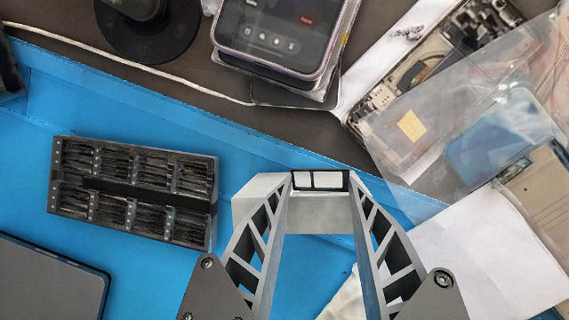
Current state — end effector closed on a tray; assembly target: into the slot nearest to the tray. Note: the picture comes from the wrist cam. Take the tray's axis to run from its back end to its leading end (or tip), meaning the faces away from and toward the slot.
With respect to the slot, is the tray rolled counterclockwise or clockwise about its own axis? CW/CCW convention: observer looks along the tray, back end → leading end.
clockwise
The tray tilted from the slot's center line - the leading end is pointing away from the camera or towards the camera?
away
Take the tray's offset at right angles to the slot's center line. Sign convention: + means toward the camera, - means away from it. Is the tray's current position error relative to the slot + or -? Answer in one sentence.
The error is +.
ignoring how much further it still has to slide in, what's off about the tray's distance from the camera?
it's too close
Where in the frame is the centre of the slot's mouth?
(321, 192)
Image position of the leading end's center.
(320, 191)
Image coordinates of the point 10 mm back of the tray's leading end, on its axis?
(320, 175)
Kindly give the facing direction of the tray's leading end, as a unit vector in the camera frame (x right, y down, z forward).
[0.10, 0.87, 0.49]
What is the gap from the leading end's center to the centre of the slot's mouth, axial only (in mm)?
5.7 mm
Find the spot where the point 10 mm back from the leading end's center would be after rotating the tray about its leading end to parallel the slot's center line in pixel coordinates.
(320, 173)
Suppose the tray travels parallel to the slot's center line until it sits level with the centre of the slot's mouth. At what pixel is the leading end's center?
(321, 201)
